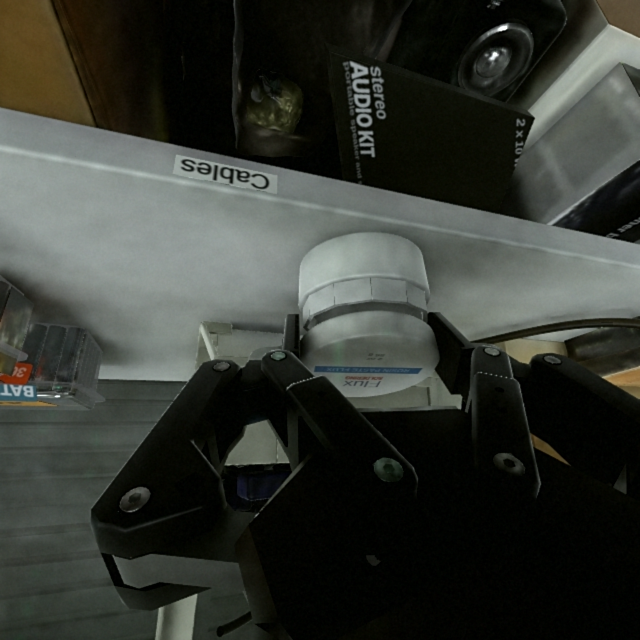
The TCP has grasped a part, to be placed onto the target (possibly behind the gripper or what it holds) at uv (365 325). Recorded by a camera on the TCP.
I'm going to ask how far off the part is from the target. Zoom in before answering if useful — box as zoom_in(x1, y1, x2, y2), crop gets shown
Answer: zoom_in(250, 210, 470, 430)
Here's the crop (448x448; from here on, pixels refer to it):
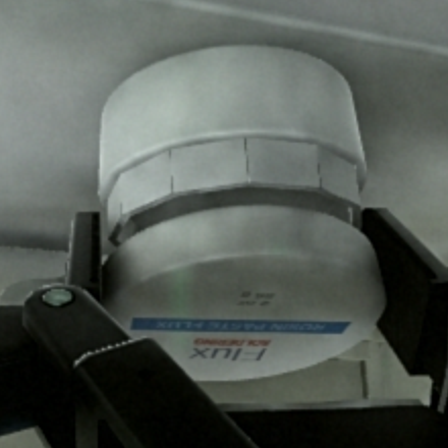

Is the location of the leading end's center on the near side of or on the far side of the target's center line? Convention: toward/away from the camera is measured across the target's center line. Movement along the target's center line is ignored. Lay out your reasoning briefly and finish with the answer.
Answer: Leading end at [233, 280], target at [234, 235]
Gap along the axis ≈ 8.9 mm
Pushed straight on, it lands at [230, 244]
Its miss has a component of 9.1 px to the far side
Scale that way ≈ 1.44 px/mm
Offset = 9.1 / 1.44 = 6.3 mm
So: far side

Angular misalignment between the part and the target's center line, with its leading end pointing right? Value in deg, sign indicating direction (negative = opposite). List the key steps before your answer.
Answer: Leading end at [233, 280]
10 mm back along its center line: [238, 319]
If it were straight, that would be at [236, 323]
The difference has a component of 2.0 px right
At about 4.47 px/mm, that's 2.0 / 4.47 = 0.4 mm
Its rear end leans asin(0.4 / 10) = 2° that way, so its leading end points left
So: -2

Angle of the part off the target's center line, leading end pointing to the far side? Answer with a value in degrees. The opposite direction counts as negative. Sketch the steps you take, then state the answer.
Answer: Leading end at [233, 280]
10 mm back along its center line: [238, 319]
If it were straight, that would be at [236, 323]
The difference has a component of 2.1 px to the near side
At about 0.99 px/mm, that's 2.1 / 0.99 = 2.1 mm
Its rear end leans asin(2.1 / 10) = 12° that way, so its leading end points to the far side
So: 12

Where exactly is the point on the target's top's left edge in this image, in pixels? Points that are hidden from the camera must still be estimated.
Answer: [111, 244]

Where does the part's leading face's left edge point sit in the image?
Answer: [98, 295]

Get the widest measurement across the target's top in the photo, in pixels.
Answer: 252

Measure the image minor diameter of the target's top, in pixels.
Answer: 87

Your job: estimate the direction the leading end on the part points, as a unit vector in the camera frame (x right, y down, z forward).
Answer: [-0.04, -0.83, 0.55]

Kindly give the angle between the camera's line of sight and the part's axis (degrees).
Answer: 62

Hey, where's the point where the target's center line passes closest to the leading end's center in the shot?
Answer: [237, 272]
